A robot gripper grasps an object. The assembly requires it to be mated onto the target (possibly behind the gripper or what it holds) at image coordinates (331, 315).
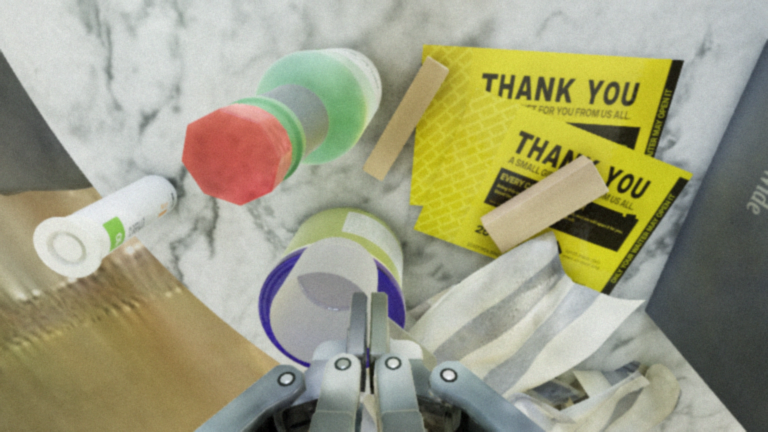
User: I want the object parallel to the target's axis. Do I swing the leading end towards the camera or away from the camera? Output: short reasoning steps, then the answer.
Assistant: If it were straight, the object would be seen about 32° from end-on
It's seen about 26° from end-on
Its back end leans 32 - 26 = 6° towards the camera, so its leading end points away from the camera
So: towards

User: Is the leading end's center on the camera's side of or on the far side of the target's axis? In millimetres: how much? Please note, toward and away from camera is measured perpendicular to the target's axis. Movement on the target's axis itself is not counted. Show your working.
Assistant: Leading end at x=337, y=273, target at x=331, y=315
Gap along the axis ≈ 6.4 mm
Pushed straight on, it lands at x=339, y=267
Its miss has a component of 48.0 px towards the camera
Scale that way ≈ 1.49 px/mm
Offset = 48.0 / 1.49 = 32.2 mm
So: 32.2 mm to the camera's side

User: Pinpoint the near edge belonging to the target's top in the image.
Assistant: x=350, y=252

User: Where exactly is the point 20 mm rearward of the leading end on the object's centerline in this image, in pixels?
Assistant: x=332, y=290

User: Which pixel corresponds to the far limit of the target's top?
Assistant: x=314, y=370

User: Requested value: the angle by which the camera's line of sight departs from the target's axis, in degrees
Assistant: 37
